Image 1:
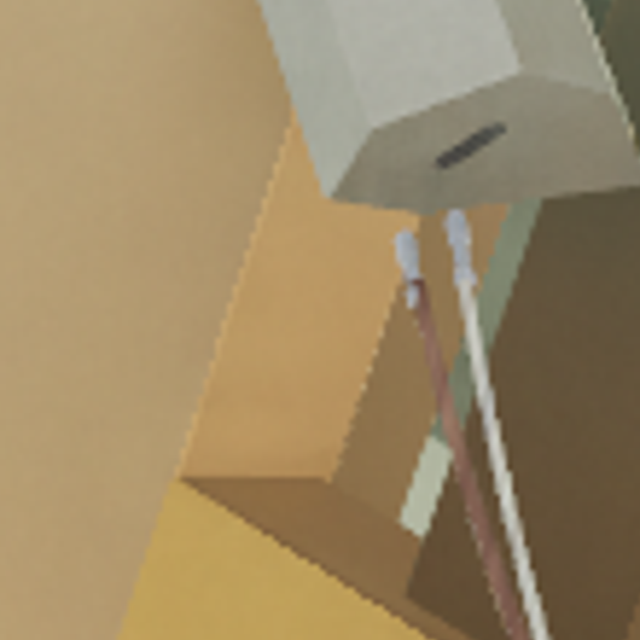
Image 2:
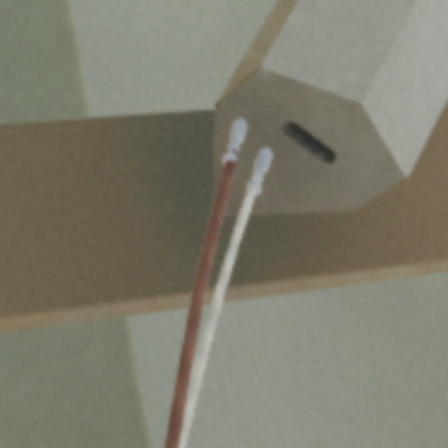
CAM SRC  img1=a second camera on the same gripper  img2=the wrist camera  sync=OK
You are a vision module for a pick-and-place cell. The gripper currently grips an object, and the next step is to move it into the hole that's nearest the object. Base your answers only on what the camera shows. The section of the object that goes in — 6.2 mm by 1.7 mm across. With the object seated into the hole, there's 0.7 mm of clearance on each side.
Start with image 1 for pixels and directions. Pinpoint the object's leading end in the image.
(428, 222)
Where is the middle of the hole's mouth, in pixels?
(467, 147)
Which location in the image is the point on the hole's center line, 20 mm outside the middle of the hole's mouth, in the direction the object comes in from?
(548, 371)
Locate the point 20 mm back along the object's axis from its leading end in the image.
(475, 419)
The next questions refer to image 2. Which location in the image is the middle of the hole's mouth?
(309, 142)
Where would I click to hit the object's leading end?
(254, 135)
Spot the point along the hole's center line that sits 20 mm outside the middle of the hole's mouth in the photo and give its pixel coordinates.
(236, 275)
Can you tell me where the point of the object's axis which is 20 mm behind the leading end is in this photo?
(221, 257)
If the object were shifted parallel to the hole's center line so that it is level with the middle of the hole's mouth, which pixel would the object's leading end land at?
(267, 111)
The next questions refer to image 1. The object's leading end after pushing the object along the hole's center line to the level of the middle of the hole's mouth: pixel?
(414, 182)
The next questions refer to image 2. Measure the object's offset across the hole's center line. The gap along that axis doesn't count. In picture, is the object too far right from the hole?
No
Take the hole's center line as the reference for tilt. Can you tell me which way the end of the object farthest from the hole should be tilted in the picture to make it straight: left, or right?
Left
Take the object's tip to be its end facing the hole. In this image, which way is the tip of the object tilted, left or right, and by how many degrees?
Left, 10.2 degrees
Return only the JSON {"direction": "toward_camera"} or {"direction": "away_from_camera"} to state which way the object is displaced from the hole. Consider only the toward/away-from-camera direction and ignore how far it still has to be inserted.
{"direction": "toward_camera"}
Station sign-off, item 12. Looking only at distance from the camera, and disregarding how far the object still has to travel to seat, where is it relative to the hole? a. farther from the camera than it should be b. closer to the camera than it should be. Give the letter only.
b
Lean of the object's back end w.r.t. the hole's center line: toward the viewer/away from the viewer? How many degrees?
16.5° toward
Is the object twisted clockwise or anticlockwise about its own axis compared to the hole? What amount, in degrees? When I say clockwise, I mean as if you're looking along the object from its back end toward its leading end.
17.5° clockwise
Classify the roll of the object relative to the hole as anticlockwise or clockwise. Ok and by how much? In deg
17.5° clockwise
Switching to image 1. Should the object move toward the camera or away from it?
toward
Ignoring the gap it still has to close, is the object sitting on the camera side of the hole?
No
